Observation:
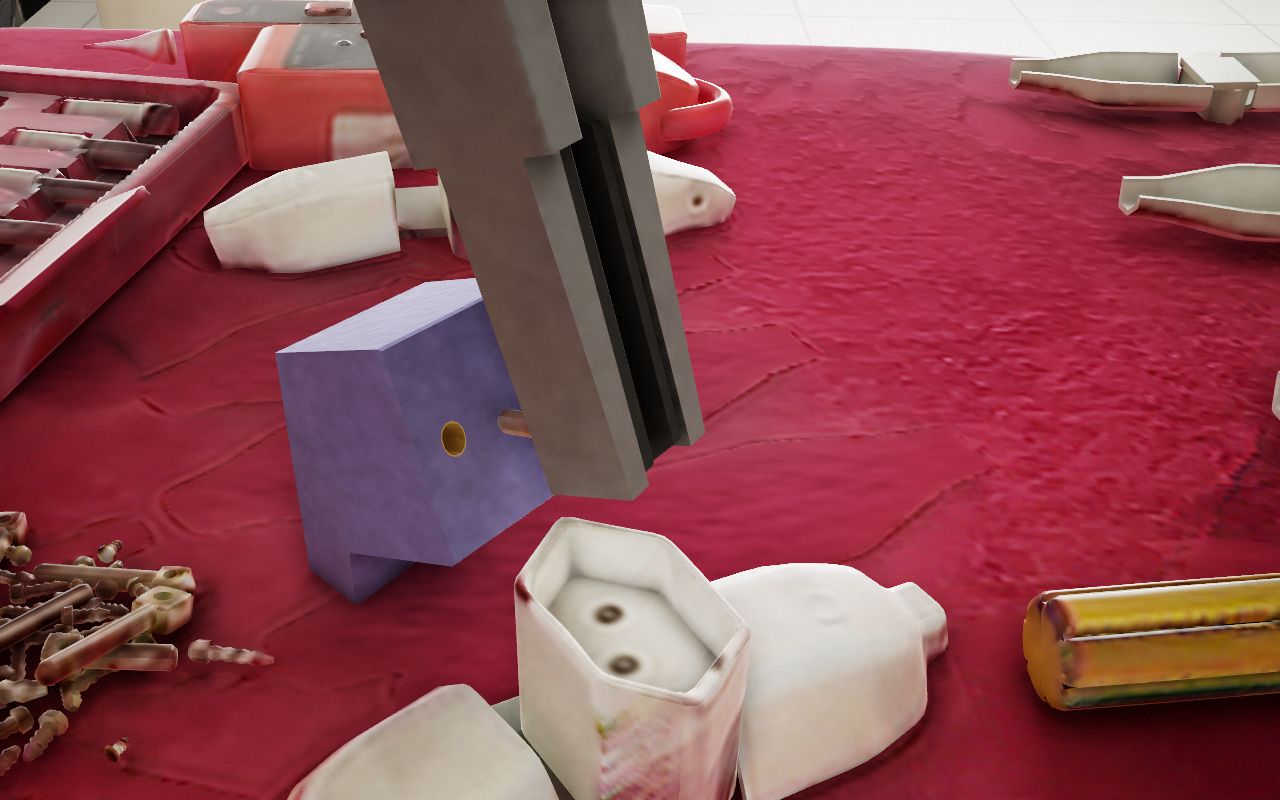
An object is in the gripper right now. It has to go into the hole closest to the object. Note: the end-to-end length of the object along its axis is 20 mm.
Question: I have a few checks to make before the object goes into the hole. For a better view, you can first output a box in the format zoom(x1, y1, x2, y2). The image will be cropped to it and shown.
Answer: zoom(430, 350, 570, 490)
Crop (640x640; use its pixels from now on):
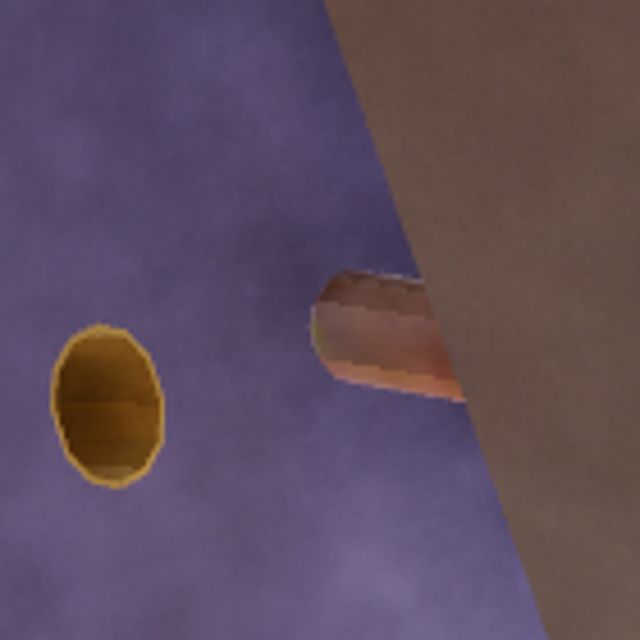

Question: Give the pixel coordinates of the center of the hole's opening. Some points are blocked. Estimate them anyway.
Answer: (108, 406)

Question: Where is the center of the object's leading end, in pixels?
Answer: (333, 323)

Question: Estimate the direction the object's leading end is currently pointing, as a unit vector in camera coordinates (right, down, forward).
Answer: [-0.78, -0.08, 0.62]

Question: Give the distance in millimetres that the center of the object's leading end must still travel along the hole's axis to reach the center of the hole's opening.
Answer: 2.1 mm

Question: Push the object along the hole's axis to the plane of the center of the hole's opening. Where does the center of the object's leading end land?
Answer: (288, 322)

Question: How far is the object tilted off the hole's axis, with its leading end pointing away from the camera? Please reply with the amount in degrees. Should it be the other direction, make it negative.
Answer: -2

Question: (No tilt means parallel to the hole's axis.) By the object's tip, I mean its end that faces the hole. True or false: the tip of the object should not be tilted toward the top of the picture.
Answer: True

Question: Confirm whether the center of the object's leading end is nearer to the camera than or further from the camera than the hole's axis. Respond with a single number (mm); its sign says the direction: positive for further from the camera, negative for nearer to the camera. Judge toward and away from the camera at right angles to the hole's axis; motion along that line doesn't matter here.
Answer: 7.5
